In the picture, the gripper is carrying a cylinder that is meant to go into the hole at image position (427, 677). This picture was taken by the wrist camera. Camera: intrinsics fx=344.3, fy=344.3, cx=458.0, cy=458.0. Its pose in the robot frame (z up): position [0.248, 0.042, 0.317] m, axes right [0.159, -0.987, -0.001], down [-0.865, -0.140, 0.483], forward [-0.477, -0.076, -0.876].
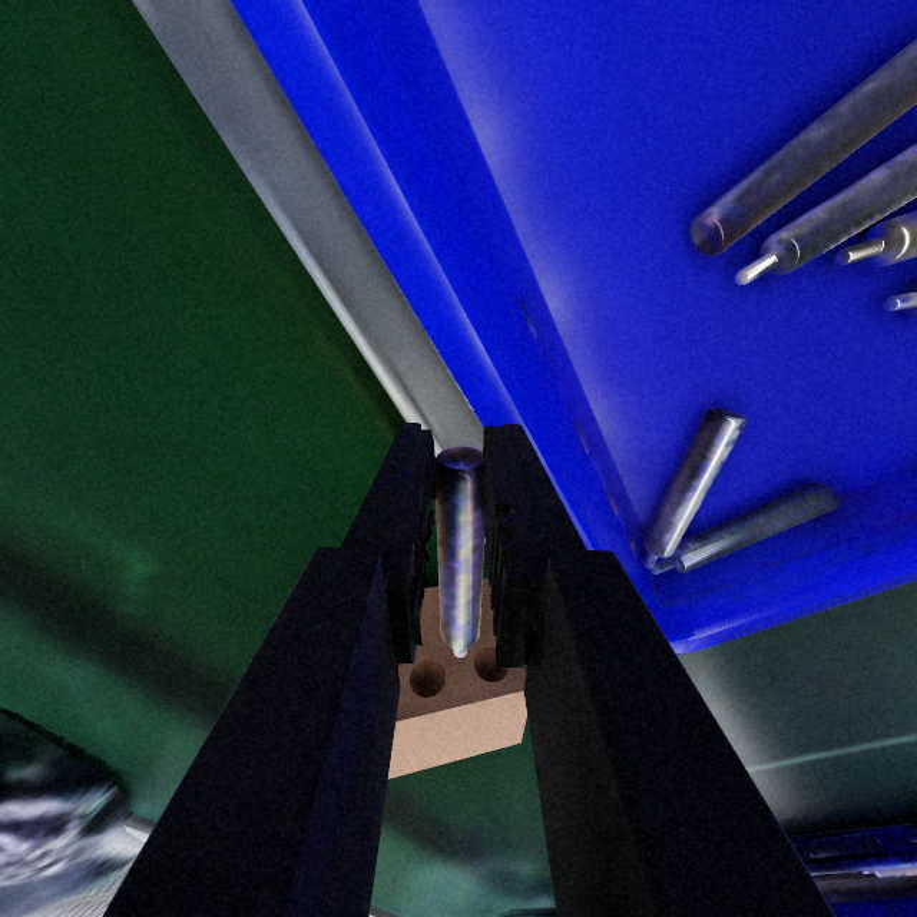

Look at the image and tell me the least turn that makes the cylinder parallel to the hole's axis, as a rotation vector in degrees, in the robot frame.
[0, 1, -1]

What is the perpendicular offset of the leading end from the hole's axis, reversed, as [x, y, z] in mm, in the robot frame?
[-1.5, 10.8, -9.4]

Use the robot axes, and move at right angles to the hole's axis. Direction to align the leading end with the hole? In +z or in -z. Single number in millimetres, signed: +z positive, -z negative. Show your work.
Move right ≈ -10.4 mm, along [0.14, -0.99, -0.05]
Move away from the camera ≈ 9.9 mm, along [-0.01, 0.05, -1.00]
z: -10.4 × -0.05 + 9.9 × -1.0 = -9.4 mm
Final answer: -9.4

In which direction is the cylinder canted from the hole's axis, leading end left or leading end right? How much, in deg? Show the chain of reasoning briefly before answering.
Leading end at (460, 653)
50 mm back along its center line: (460, 518)
If it were straight, that would be at (464, 516)
The difference has a component of 3.8 px left
At about 4.56 px/mm, that's 3.8 / 4.56 = 0.8 mm
Its rear end leans asin(0.8 / 50) = 1° that way, so its leading end points right
Final answer: 1 degree right

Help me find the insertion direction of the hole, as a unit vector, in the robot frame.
[-0.99, -0.14, 0.00]

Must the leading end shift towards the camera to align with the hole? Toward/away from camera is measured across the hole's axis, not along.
no

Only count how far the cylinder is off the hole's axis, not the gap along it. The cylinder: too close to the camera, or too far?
Too close

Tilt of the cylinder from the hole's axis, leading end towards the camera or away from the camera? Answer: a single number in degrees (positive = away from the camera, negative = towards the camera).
1

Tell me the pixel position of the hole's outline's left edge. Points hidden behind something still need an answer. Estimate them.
(409, 678)

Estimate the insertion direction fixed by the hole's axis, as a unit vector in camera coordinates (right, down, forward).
[-0.02, 0.88, 0.48]

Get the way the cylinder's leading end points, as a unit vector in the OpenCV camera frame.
[0.00, 0.87, 0.49]

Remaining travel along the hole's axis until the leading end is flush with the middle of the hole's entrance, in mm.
29.8 mm

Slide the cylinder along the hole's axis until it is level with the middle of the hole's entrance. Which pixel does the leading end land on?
(458, 707)
